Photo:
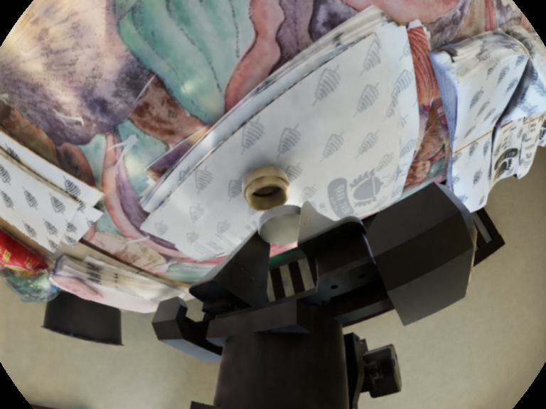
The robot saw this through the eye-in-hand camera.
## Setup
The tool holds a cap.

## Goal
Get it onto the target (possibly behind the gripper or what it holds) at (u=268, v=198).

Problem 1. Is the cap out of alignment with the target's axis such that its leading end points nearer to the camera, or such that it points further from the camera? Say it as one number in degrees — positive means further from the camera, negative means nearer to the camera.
5.7
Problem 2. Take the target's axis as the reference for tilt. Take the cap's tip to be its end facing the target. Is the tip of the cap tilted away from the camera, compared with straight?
Yes
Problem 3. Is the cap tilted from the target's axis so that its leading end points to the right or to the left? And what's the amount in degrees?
2.4 deg right
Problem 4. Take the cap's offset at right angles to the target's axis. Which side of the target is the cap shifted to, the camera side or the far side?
The far side, 6.2 mm.
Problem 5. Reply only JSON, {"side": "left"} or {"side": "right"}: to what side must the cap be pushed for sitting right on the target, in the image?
{"side": "left"}
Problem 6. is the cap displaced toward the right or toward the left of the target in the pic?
toward the right
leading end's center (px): (283, 222)
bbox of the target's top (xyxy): [247, 183, 288, 211]
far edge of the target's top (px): (271, 210)
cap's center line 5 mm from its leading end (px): (284, 227)
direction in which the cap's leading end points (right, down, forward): [-0.12, -0.72, 0.68]
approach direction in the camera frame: [-0.18, -0.78, 0.61]
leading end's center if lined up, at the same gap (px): (272, 219)
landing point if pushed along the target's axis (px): (278, 201)
